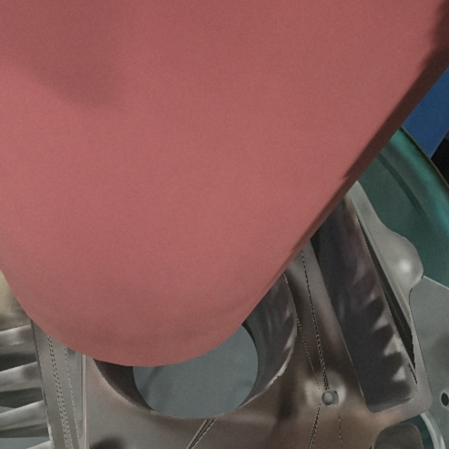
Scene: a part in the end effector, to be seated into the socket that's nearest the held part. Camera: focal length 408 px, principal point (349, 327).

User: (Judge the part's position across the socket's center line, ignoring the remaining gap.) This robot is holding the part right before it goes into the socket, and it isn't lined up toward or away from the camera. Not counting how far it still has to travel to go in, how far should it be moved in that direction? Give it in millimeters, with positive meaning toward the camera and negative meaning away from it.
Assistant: +10 mm
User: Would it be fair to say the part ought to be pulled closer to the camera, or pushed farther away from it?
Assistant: pulled
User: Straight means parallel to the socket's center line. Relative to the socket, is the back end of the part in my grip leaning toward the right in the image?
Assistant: Yes
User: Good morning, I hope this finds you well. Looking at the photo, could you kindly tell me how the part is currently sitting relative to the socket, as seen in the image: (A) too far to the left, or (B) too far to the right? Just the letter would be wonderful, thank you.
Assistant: A
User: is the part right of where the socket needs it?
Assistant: no
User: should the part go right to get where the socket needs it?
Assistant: yes
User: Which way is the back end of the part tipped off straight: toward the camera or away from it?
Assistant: The back end is tipped away from the camera.
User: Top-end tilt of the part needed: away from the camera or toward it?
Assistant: The top end needs tilting 5° toward the camera.
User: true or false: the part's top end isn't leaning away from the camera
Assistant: false
